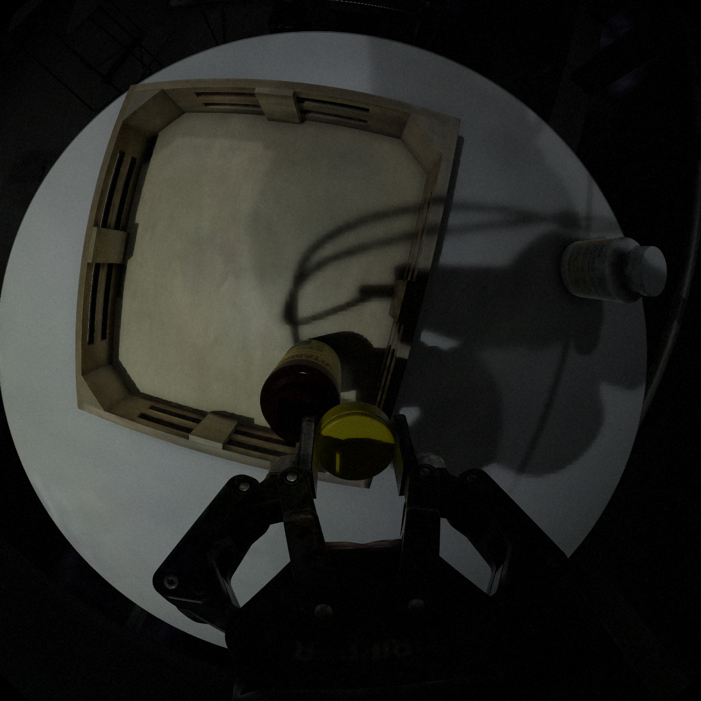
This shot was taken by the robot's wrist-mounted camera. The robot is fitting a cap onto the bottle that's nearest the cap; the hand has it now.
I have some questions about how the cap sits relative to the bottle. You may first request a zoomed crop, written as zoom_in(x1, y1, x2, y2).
zoom_in(200, 240, 490, 530)
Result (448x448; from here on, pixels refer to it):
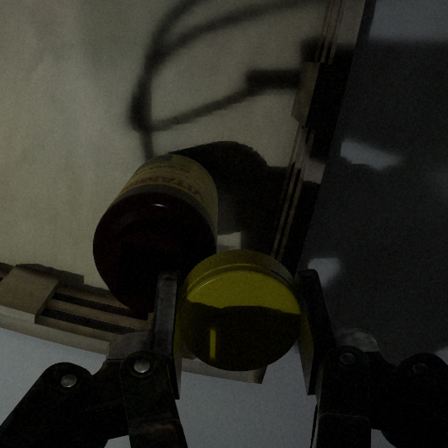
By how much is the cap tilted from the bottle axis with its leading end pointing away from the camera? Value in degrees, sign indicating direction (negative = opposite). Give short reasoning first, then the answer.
Leading end at [239, 301]
10 mm back along its center line: [240, 317]
If it were straight, that would be at [240, 315]
The difference has a component of 2.3 px farther from the camera
At about 2.72 px/mm, that's 2.3 / 2.72 = 0.8 mm
Its back end leans asin(0.8 / 10) = 5° that way, so its leading end points closer to the camera
So: -5
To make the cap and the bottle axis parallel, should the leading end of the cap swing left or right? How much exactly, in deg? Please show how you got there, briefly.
Leading end at [239, 301]
10 mm back along its center line: [240, 317]
If it were straight, that would be at [240, 315]
The difference has a component of 0.4 px right
At about 3.11 px/mm, that's 0.4 / 3.11 = 0.1 mm
Its back end leans asin(0.1 / 10) = 1° that way, so its leading end points left
So: 1 deg right
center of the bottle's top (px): [146, 274]
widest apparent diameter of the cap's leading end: 118 px
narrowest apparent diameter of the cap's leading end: 99 px
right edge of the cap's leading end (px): [296, 307]
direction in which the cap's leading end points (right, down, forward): [-0.02, -0.29, 0.96]
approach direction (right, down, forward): [-0.02, -0.21, 0.98]
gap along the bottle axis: 14.6 mm
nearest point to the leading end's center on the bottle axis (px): [140, 291]
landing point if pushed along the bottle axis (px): [237, 283]
